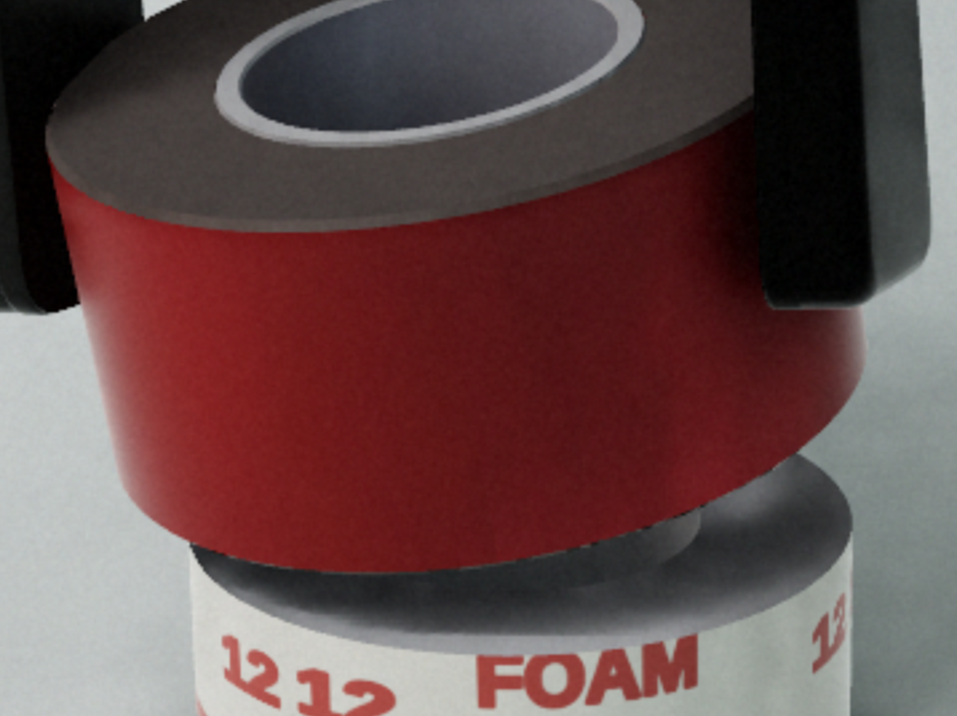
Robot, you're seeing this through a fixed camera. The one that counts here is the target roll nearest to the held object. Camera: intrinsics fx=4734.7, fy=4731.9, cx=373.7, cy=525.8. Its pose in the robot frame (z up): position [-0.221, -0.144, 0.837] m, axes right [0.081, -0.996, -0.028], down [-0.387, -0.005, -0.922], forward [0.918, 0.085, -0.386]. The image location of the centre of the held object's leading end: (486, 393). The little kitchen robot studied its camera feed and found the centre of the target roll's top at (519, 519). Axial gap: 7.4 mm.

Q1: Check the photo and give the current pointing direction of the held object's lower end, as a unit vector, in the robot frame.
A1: [0.08, -0.14, -0.99]
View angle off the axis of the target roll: 67°

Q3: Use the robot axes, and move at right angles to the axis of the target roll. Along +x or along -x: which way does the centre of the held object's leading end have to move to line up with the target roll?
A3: -x

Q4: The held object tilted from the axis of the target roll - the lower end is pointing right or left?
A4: Right

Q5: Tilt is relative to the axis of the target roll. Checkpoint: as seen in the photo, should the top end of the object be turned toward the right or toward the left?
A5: right

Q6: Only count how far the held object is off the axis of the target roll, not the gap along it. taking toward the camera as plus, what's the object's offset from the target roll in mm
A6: -5.0 mm

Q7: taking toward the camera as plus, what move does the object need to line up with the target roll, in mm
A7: +5.0 mm

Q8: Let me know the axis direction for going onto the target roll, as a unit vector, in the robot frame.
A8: [0.00, 0.00, -1.00]

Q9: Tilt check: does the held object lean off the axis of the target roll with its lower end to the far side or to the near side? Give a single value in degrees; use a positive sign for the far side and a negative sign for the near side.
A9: +4

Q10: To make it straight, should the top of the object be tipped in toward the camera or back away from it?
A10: It should be tipped 4 degrees back away from the camera.
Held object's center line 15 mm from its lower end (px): (451, 197)
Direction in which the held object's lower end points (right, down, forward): [0.17, 0.88, 0.44]
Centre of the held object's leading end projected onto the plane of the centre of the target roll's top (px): (488, 492)
